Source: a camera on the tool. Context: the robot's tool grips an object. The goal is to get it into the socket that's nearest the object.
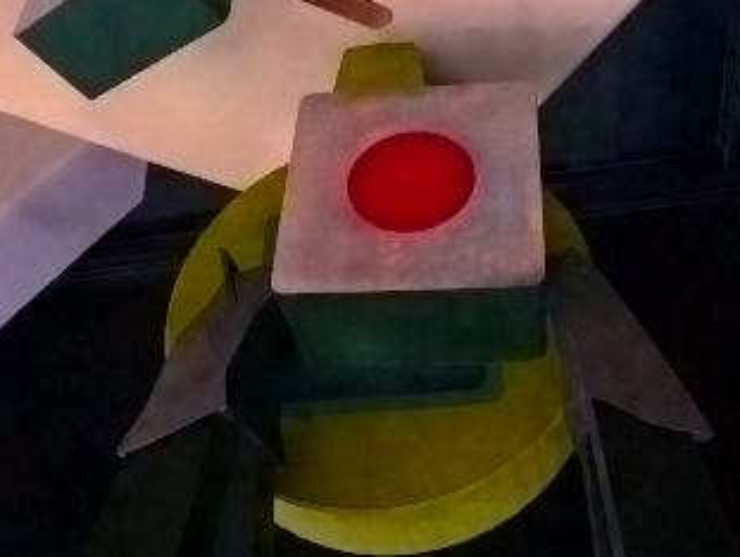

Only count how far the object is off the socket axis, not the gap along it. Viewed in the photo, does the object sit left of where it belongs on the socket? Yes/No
No
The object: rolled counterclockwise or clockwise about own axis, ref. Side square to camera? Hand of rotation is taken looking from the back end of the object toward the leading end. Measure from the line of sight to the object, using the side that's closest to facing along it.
clockwise
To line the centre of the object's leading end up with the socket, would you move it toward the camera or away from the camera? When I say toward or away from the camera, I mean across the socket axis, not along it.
away
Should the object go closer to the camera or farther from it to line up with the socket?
Farther
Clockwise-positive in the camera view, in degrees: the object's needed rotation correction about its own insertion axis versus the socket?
-3°
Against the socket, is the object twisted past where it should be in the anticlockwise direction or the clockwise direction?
clockwise
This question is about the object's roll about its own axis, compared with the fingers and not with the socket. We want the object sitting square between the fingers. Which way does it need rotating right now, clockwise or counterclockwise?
It needs rotating counterclockwise, by 2°.
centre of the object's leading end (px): [427, 262]
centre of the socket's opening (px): [374, 301]
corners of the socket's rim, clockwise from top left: [279, 225], [474, 207], [486, 388], [265, 403]
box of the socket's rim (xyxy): [265, 207, 486, 403]
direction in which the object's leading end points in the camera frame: [0.09, 0.62, 0.78]
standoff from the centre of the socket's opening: 22 mm
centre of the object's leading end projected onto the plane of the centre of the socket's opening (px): [442, 329]
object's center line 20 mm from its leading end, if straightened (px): [410, 184]
